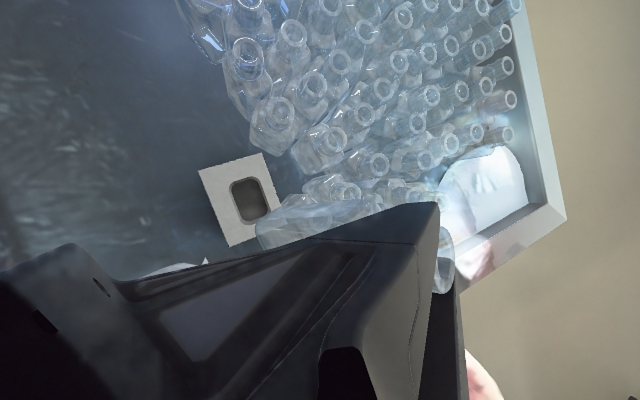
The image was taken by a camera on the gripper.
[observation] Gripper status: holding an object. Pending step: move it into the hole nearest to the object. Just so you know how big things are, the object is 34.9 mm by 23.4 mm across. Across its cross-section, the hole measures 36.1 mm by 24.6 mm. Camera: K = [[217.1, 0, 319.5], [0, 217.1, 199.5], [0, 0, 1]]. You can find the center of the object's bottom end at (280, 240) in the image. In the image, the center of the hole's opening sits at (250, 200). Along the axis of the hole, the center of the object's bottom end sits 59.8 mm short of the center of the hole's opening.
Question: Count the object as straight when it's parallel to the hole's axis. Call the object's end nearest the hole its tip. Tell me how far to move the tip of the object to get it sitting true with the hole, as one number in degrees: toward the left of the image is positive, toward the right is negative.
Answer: -24°
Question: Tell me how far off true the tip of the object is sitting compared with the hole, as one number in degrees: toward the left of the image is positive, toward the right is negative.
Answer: 24°
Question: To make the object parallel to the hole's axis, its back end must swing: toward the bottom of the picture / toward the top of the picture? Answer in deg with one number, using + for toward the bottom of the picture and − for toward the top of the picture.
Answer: 5
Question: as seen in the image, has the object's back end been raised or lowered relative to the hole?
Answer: it's been raised.
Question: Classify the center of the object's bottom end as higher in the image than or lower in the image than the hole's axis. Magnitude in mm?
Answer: 20 mm lower
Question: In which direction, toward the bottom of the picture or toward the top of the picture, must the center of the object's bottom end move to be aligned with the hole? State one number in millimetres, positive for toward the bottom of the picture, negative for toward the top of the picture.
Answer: -20
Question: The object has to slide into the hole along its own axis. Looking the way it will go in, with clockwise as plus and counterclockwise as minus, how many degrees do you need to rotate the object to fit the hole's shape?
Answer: +7°
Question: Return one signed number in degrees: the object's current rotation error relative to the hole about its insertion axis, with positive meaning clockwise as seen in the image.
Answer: -7
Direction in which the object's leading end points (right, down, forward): [-0.68, 0.07, 0.73]
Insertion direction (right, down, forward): [-0.32, -0.02, 0.95]
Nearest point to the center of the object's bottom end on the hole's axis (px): (251, 203)
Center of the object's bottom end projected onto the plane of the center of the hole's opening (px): (269, 226)
